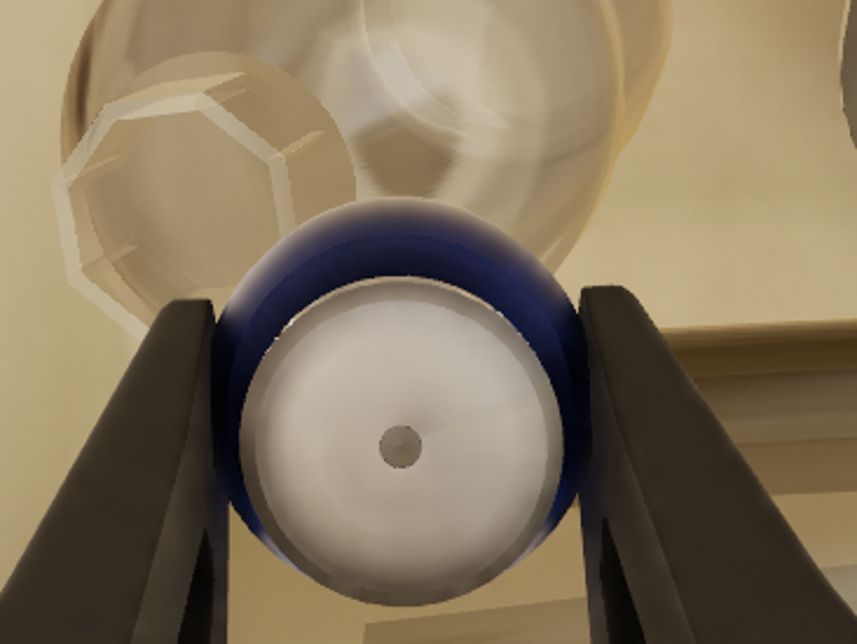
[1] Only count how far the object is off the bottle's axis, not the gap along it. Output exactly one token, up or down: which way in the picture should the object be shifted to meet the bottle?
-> up
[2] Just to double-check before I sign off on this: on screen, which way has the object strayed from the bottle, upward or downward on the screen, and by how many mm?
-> Downward, 9.6 mm
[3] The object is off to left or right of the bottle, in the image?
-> Right
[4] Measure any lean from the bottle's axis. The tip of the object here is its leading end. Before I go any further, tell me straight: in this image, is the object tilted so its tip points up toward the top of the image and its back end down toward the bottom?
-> No
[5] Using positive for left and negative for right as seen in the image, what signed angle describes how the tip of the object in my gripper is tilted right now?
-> 12°
